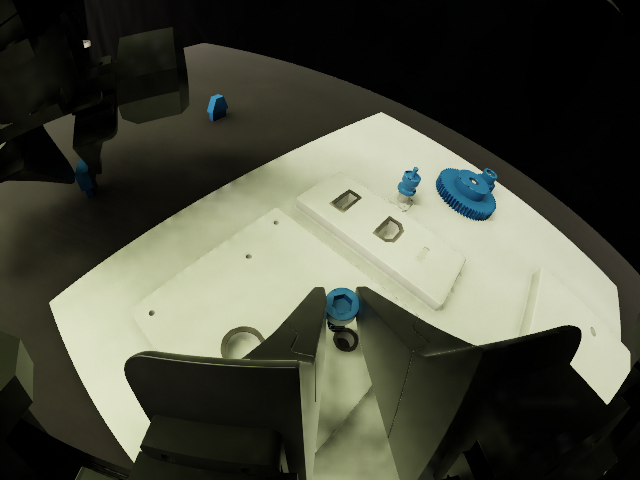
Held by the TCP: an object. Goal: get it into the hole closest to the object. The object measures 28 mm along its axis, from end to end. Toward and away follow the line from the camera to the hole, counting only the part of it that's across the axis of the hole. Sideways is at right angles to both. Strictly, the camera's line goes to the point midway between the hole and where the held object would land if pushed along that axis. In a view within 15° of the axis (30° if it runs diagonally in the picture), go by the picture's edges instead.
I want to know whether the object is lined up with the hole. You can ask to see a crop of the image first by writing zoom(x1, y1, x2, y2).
zoom(270, 270, 370, 370)
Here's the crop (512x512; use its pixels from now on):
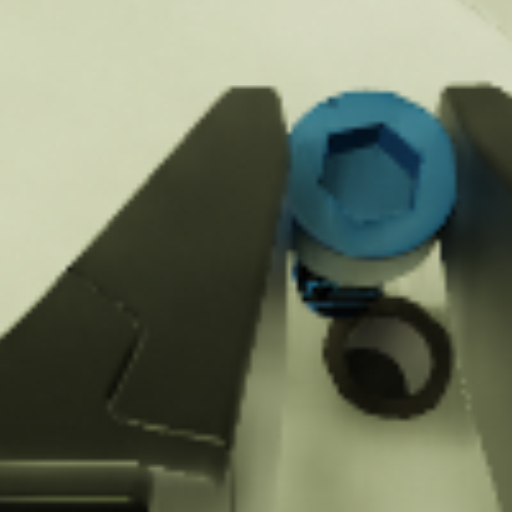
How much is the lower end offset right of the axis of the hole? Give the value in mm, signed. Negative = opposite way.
-8
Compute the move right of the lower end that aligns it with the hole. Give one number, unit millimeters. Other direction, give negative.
+8
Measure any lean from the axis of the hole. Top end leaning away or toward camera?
toward
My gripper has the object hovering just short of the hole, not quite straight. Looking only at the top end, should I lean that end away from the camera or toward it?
Away from the camera.
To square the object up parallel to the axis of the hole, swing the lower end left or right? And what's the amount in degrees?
2° left
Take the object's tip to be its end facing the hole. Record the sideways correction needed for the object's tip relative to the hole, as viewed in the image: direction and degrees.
Left, 2°
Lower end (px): (338, 274)
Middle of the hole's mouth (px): (389, 356)
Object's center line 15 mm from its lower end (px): (354, 225)
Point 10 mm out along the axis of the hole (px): (415, 319)
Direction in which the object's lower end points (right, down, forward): [-0.03, 0.53, 0.85]
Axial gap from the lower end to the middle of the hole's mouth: 12 mm
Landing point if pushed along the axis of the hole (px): (311, 322)
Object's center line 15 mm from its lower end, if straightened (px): (377, 202)
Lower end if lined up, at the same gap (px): (422, 310)
